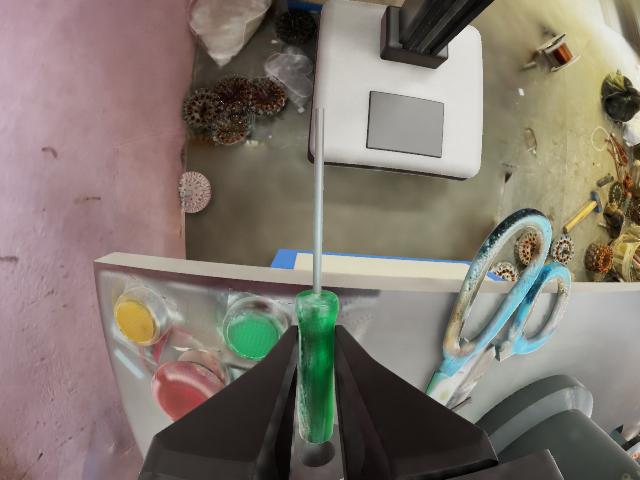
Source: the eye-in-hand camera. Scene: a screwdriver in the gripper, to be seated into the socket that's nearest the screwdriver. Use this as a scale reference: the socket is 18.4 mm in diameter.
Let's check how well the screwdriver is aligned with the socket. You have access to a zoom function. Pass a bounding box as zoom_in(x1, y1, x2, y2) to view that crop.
zoom_in(210, 290, 400, 480)
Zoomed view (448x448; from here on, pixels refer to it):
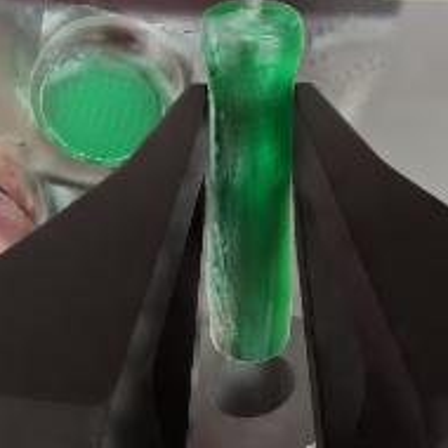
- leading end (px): x=250, y=347
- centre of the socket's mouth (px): x=251, y=384
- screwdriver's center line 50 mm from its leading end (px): x=251, y=143
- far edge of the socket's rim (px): x=241, y=355
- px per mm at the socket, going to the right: 4.8
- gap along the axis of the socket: 12.1 mm
